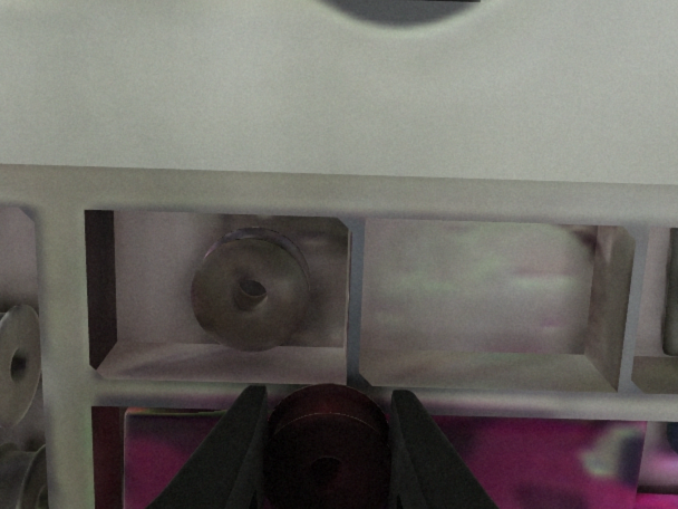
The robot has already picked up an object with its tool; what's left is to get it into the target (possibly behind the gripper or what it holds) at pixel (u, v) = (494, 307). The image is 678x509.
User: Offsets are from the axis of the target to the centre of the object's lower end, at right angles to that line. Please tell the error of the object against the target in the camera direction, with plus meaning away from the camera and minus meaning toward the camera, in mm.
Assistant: +12.5 mm
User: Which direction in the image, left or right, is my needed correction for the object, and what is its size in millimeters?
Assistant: Right, 32.2 mm
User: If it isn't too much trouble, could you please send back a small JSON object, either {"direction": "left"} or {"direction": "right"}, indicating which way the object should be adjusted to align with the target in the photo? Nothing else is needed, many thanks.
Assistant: {"direction": "right"}
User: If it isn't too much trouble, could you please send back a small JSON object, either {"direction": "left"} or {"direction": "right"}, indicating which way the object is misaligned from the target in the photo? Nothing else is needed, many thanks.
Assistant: {"direction": "left"}
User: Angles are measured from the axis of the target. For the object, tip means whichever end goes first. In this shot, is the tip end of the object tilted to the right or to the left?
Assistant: It's tilted to the right.
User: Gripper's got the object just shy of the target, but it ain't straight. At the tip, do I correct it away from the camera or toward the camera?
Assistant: Away
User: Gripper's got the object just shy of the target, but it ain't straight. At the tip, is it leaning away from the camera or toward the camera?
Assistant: Toward
